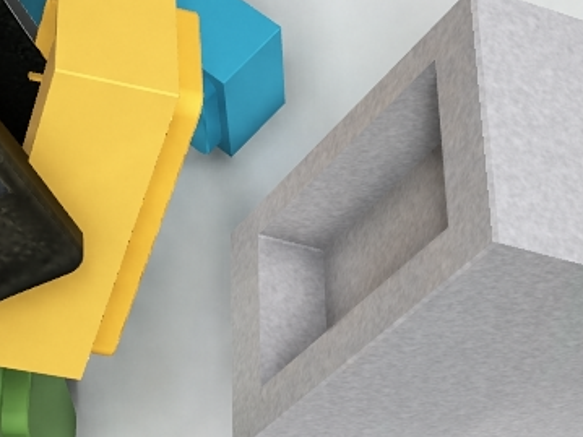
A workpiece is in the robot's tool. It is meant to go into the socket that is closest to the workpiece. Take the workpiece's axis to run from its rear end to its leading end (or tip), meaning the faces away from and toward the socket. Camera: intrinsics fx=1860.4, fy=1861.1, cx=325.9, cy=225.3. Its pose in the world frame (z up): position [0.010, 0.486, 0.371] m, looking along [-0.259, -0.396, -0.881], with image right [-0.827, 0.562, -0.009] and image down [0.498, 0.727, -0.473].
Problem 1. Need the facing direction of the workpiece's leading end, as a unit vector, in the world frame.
[-0.76, 0.56, -0.33]
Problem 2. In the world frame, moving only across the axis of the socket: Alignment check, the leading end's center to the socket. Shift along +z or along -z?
+z
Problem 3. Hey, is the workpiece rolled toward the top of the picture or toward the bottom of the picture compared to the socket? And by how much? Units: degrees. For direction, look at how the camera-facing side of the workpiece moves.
up, 17°
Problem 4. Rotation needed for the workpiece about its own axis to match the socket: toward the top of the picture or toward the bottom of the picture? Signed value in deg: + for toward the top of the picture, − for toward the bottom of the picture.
-17
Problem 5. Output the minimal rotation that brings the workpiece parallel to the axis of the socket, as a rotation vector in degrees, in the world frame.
[-7, -8, 2]
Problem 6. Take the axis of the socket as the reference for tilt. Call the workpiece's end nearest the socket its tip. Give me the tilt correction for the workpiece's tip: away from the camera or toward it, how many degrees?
Away from the camera, 10°
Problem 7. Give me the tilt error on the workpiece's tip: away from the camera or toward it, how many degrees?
Toward the camera, 10°
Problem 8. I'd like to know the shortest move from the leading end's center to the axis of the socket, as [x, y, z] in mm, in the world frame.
[-0.8, 1.9, 3.1]
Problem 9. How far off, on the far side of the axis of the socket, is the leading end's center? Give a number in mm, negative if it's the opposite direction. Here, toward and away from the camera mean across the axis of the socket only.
3.6
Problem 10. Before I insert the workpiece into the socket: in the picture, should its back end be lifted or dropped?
Lifted
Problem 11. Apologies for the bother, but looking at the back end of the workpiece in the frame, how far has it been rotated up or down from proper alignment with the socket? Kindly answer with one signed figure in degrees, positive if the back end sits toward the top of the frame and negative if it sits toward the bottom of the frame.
-3°
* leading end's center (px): (154, 189)
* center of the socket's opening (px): (343, 231)
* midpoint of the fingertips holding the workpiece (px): (39, 203)
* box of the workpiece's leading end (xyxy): [111, 4, 204, 364]
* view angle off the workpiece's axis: 80°
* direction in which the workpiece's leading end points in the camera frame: [0.95, 0.18, 0.27]
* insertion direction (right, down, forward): [0.87, 0.22, 0.43]
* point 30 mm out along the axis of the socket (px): (187, 192)
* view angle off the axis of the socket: 64°
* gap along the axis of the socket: 34.6 mm
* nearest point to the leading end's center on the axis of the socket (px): (162, 186)
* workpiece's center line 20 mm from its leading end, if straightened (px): (42, 161)
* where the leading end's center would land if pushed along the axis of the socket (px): (333, 234)
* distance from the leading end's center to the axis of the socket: 3.7 mm
